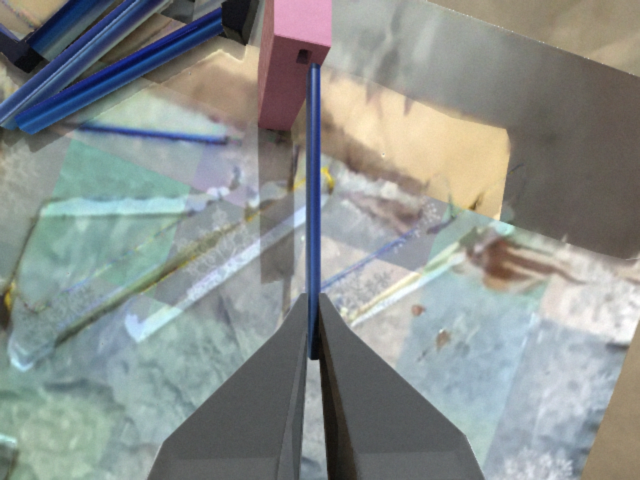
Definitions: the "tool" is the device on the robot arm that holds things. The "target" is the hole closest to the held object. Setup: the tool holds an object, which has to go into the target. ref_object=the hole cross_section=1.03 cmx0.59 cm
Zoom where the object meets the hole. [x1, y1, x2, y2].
[260, 50, 380, 170]
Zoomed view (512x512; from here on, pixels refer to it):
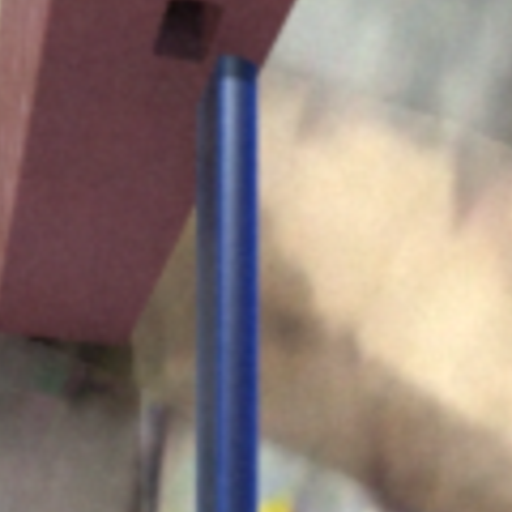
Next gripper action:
Swing the object's rear end 6 degrees away from the viewer, pivoting on its leading end. Roll it 3 degrees anticlockwise, as seen from its rear end. Shift the object 4.2 mm to the left and 1.7 mm toward the viewer. Then guide it straight in.
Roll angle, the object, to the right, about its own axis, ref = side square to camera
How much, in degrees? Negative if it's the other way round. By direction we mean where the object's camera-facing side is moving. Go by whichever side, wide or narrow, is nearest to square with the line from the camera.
+18
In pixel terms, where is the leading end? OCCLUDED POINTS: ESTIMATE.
(227,84)
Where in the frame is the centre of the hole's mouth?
(187,30)
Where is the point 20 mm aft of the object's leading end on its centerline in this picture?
(226,262)
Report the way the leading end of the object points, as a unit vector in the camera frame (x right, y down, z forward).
[0.00, -1.00, 0.08]
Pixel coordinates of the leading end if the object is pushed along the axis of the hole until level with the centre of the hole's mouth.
(227,42)
